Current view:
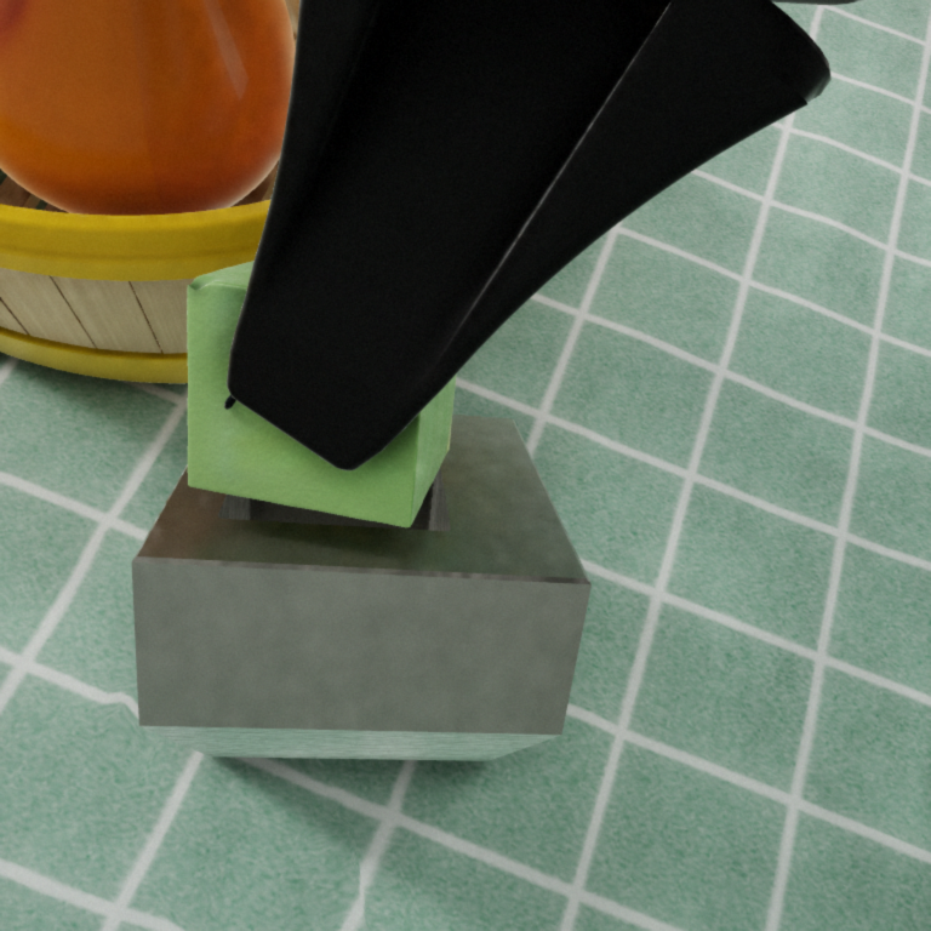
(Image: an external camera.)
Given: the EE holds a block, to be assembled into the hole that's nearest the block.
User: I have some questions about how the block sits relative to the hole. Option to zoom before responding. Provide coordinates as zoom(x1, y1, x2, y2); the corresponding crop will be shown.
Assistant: zoom(0, 190, 550, 740)
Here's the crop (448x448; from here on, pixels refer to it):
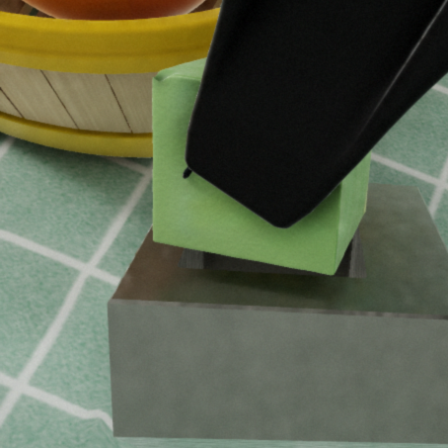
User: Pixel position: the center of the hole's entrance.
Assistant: (278, 234)
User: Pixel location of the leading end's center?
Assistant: (270, 228)
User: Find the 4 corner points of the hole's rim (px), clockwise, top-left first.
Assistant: (204, 199), (355, 210), (368, 278), (176, 267)
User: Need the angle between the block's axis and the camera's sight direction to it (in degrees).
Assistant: 68°
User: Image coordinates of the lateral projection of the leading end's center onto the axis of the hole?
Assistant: (279, 210)
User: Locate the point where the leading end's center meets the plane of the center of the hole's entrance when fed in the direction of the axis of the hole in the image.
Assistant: (268, 254)
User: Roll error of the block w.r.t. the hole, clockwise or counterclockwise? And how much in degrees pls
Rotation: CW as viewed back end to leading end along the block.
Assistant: clockwise, 14°
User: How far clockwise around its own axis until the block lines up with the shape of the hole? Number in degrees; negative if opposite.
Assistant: -14
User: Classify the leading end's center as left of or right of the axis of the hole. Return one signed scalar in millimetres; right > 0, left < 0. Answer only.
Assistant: -1.8
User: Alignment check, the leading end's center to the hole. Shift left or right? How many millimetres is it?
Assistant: right, 1.8 mm
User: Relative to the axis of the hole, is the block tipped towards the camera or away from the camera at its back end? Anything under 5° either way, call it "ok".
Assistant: ok
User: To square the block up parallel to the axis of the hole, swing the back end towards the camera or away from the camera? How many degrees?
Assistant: towards, 1°
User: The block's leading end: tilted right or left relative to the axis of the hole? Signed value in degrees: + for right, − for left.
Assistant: 0
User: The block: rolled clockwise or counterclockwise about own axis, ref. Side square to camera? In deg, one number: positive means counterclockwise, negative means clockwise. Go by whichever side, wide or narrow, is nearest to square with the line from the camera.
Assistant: -15
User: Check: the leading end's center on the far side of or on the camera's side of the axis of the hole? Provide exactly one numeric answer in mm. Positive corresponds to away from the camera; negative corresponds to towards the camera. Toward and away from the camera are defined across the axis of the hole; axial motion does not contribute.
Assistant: -10.3
